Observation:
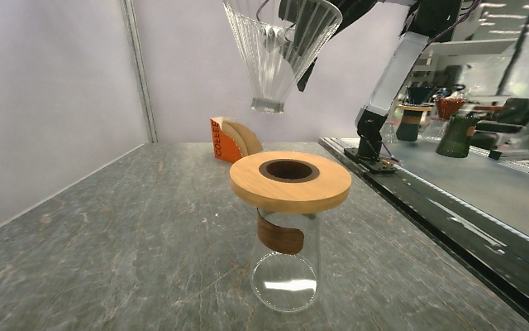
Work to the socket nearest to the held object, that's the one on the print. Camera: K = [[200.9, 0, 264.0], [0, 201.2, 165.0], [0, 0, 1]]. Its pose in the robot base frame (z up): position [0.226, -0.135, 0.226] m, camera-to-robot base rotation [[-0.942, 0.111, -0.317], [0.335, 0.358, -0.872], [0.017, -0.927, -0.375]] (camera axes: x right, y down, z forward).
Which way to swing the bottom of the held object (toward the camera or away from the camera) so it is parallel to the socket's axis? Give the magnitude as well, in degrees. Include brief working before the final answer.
If it were straight, the held object would be seen about 83° from end-on
It's seen about 82° from end-on
Its top leans 83 - 82 = 1° toward the camera, so its bottom points away from the camera
Answer: toward, 1°

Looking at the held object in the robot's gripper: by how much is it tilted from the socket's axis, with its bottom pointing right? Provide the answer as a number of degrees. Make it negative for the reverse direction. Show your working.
Bottom at [267, 110]
50 mm back along its center line: [276, 53]
If it were straight, that would be at [268, 52]
The difference has a component of 7.7 px right
At about 1.14 px/mm, that's 7.7 / 1.14 = 6.8 mm
Its top leans asin(6.8 / 50) = 8° that way, so its bottom points left
Answer: -8

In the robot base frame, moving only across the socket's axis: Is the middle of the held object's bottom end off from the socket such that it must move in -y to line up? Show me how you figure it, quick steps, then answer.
Move right ≈ 24.0 mm, along [-0.91, 0.40, 0.00]
Move away from the camera ≈ -9.9 mm, along [-0.40, -0.91, 0.00]
y: 24.0 × 0.4 + -9.9 × -0.91 = 18.6 mm
Answer: no

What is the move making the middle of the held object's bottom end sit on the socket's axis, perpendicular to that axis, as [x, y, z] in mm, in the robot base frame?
[-18.0, 18.8, 0.0]

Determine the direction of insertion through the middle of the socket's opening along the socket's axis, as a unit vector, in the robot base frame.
[0.00, 0.00, -1.00]
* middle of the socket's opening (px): [288, 169]
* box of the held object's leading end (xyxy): [250, 107, 284, 114]
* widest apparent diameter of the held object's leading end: 35 px
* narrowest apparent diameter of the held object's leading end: 5 px
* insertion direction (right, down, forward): [-0.02, 0.93, 0.37]
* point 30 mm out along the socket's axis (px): [290, 140]
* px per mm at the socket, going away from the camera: 0.4
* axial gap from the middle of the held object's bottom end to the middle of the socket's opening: 56.2 mm
